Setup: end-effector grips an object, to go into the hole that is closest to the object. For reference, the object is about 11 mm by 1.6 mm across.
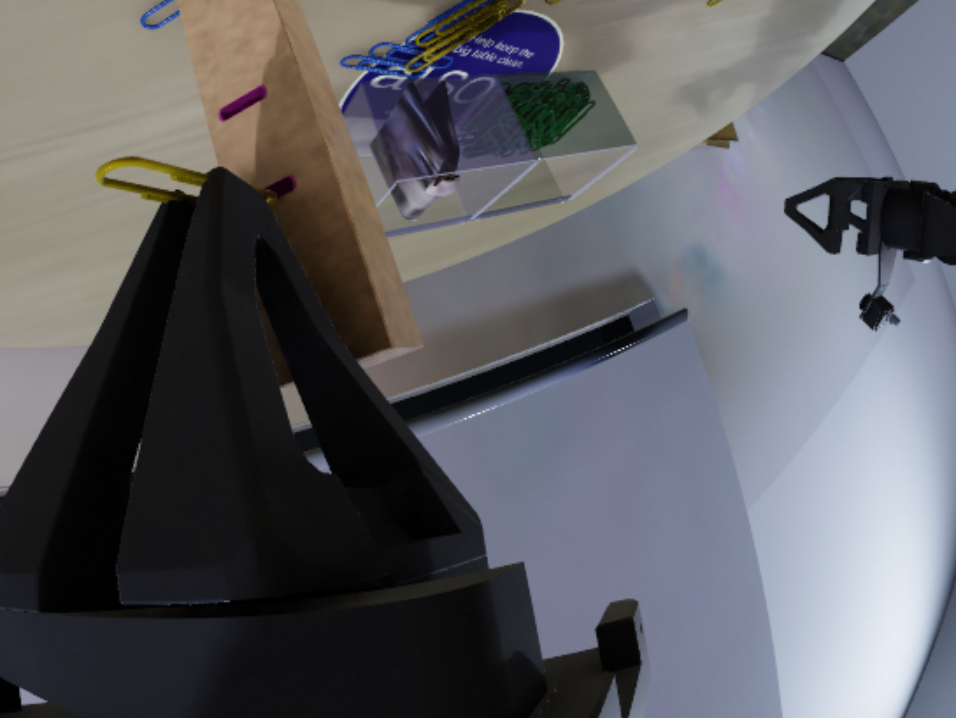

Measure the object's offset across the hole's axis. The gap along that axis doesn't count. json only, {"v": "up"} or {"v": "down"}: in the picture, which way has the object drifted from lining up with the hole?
{"v": "down"}
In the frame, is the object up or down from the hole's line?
It's down from the line in the frame.
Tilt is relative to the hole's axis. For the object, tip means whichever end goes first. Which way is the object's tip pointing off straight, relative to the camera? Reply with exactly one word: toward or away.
away
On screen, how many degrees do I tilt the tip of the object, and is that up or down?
5°, down
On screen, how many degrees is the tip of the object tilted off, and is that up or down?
5°, up
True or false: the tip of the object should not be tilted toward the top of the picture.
True
